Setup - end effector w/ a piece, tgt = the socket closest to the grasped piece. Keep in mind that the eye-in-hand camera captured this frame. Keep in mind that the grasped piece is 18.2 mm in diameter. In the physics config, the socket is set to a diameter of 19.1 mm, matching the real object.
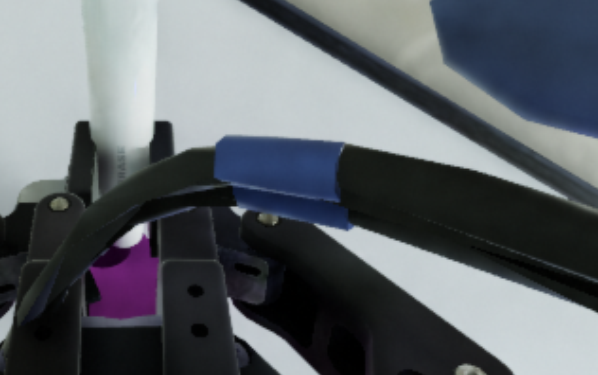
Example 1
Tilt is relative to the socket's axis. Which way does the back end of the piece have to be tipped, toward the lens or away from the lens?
Away from the lens
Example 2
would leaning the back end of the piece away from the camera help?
yes
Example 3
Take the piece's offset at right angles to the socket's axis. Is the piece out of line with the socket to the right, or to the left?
right
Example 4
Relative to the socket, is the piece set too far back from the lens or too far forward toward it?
Too far back from the lens, 4.1 mm.
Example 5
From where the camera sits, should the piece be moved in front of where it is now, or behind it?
in front
